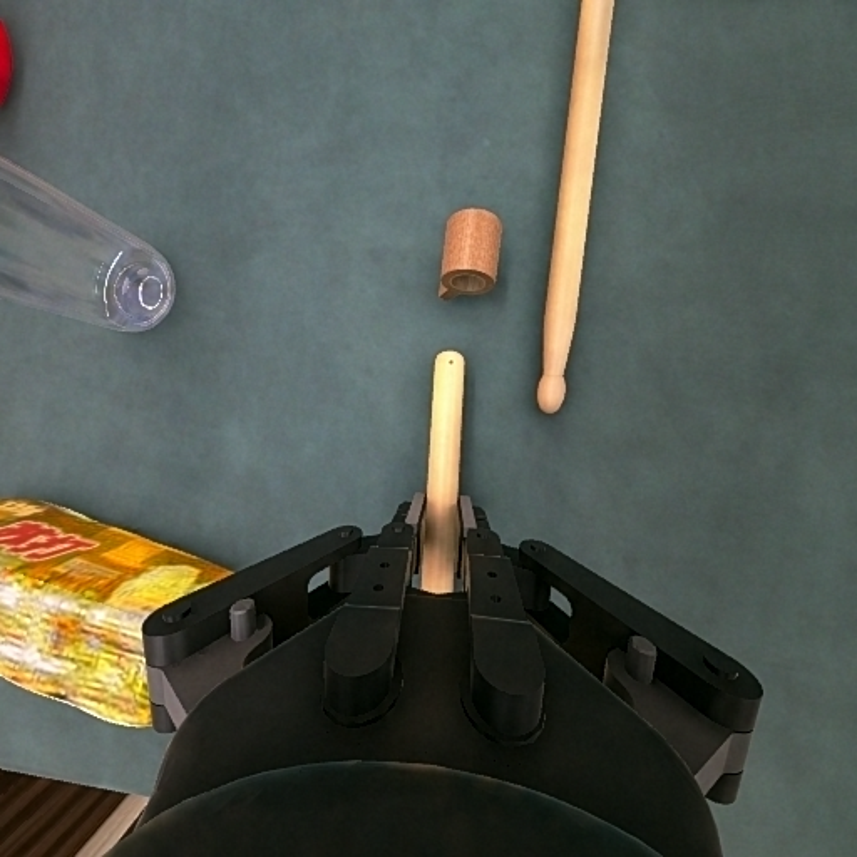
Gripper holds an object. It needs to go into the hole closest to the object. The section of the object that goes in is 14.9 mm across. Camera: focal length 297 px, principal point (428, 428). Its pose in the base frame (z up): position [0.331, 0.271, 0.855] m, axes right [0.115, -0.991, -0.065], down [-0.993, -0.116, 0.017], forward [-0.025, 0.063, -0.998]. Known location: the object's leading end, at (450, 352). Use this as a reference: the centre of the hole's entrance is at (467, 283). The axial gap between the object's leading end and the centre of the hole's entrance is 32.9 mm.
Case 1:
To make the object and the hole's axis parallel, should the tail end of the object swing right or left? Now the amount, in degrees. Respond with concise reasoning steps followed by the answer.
Leading end at (450, 352)
50 mm back along its center line: (444, 449)
If it were straight, that would be at (439, 448)
The difference has a component of 5.9 px right
At about 1.97 px/mm, that's 5.9 / 1.97 = 3.0 mm
Its tail end leans asin(3.0 / 50) = 3° that way, so its leading end points left
Answer: 3° left
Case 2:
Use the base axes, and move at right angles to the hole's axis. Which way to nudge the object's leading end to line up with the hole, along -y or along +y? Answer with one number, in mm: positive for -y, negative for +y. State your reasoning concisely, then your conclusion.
Move right ≈ 4.5 mm, along [0.00, -1.00, 0.00]
Move farther from the camera ≈ -6.1 mm, along [0.00, 0.00, -1.00]
y: 4.5 × -1.0 + -6.1 × 0.0 = -4.5 mm
Answer: 4.5
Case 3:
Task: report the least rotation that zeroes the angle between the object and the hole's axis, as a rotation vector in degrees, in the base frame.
[0, -6, -3]
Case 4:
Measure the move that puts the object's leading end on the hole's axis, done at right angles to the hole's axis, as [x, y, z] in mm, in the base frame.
[0.0, -4.5, 6.1]
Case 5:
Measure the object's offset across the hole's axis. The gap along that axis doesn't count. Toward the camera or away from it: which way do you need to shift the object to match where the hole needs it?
Toward
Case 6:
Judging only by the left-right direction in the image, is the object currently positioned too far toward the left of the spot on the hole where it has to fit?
Yes
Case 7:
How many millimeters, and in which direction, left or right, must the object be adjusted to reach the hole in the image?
4.5 mm, right
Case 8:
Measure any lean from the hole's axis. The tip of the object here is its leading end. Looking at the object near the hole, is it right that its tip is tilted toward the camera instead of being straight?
No
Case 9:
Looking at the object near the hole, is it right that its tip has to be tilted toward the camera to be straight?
Yes
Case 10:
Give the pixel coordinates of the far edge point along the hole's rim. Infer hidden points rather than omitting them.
(466, 290)
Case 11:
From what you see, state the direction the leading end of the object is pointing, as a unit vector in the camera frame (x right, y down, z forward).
[0.06, -0.99, 0.08]
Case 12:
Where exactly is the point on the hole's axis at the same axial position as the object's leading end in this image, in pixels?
(459, 350)
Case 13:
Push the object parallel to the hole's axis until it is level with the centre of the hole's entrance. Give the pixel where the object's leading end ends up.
(457, 288)
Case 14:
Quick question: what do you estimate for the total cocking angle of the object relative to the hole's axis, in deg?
7
